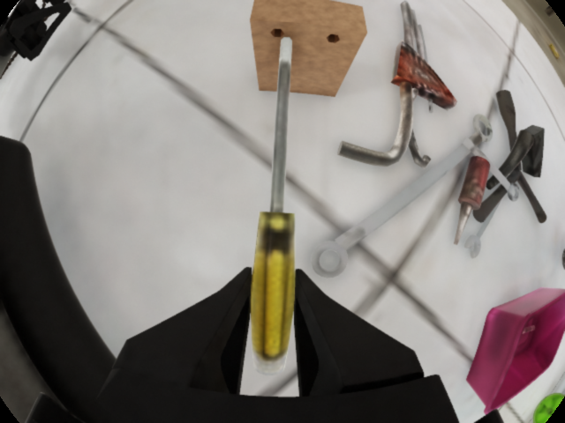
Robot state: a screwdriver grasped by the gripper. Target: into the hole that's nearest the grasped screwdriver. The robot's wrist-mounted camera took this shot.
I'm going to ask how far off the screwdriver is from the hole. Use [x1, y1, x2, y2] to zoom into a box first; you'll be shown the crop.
[230, 0, 330, 100]
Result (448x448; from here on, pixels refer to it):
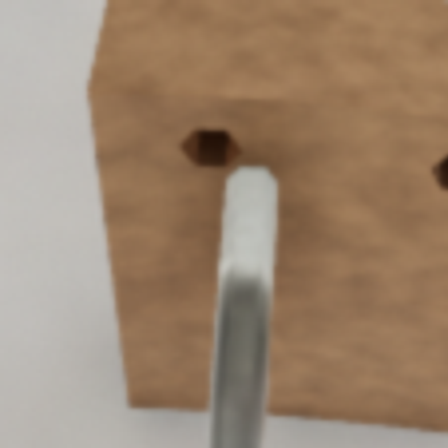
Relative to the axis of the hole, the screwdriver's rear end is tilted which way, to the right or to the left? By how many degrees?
0 degrees
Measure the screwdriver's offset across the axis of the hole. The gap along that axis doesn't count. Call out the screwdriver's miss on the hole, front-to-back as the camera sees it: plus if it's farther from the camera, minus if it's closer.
+3.6 mm
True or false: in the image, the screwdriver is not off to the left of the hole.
True
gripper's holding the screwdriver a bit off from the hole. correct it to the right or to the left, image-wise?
to the left
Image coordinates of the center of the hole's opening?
[210, 148]
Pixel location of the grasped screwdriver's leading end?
[252, 180]
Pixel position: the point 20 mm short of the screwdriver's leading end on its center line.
[244, 295]
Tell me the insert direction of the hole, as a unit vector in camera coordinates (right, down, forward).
[0.06, -1.00, 0.01]
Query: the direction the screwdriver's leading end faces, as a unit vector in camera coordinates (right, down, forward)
[0.06, -1.00, 0.03]
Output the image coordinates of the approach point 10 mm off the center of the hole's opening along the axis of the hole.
[204, 203]
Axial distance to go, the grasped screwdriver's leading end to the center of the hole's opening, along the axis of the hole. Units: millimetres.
2.0 mm
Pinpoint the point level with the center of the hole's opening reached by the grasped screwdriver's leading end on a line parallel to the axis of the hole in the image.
[253, 170]
